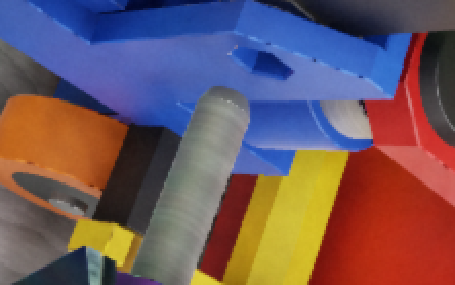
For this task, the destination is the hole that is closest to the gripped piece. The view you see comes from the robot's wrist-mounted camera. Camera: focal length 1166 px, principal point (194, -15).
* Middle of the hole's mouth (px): (260, 63)
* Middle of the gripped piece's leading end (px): (229, 96)
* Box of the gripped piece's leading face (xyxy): [205, 83, 252, 108]
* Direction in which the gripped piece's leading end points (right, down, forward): [0.34, -0.82, 0.46]
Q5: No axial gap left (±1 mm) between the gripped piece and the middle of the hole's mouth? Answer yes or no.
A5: No
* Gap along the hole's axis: 6.6 mm
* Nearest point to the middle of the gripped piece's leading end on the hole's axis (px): (245, 103)
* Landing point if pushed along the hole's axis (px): (244, 55)
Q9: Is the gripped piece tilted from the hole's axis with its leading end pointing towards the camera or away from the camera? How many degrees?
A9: Away, 5°
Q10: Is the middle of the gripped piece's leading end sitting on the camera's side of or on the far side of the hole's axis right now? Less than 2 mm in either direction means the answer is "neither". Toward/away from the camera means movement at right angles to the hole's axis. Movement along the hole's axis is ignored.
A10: neither
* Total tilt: 5°
